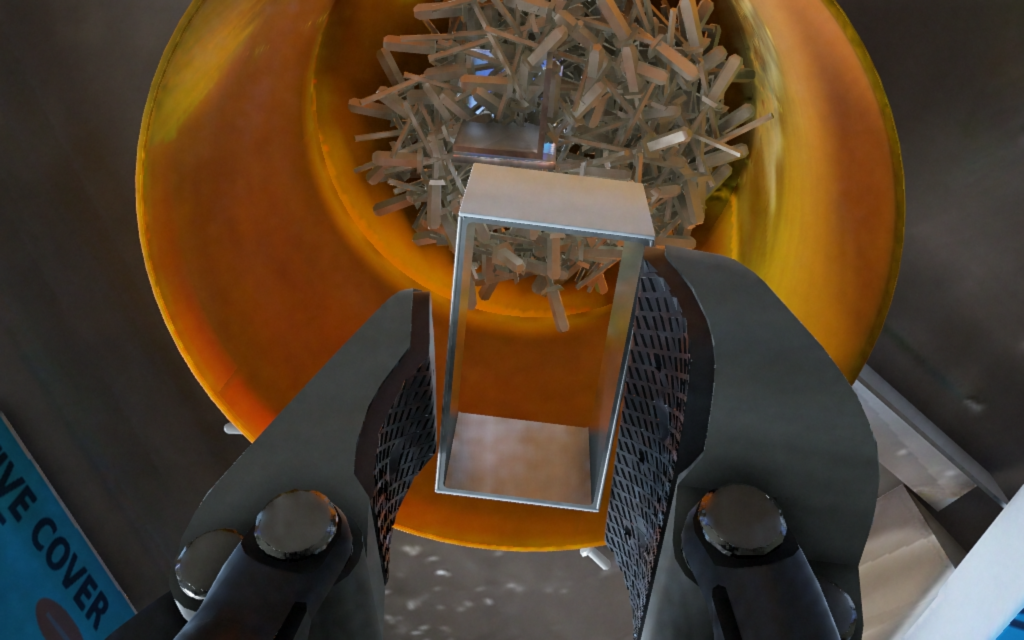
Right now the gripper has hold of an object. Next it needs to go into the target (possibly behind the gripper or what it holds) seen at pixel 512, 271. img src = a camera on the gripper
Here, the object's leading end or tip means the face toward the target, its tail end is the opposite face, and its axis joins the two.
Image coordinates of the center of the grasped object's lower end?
(539, 309)

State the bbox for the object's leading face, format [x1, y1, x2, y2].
[450, 162, 643, 434]

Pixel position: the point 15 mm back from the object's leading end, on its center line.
(536, 357)

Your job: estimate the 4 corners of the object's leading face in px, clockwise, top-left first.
(473, 162), (643, 183), (595, 434), (450, 416)

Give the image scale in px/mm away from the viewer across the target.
5.7

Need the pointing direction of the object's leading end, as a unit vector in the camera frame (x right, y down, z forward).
[0.05, -0.47, 0.88]

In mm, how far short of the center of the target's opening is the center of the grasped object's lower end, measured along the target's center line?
1.2 mm

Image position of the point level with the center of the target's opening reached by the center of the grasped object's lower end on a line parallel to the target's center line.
(539, 305)

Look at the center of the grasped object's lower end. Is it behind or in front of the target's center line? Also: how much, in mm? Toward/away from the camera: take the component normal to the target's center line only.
5.6 mm behind

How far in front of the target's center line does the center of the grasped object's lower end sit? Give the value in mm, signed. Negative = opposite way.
-5.6

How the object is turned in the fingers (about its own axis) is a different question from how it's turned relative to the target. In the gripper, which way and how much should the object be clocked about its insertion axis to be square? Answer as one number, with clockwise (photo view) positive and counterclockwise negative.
-5°

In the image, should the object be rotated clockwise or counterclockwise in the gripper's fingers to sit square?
counterclockwise

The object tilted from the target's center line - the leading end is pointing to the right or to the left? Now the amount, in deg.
0°

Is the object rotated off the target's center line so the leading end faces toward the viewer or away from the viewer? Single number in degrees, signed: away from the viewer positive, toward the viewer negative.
+1

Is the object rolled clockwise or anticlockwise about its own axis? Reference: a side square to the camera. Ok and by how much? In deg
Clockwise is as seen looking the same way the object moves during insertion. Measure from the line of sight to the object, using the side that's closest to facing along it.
4° clockwise

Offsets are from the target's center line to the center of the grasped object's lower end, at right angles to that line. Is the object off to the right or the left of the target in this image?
The right

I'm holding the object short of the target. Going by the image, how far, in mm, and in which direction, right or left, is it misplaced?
4.8 mm, right
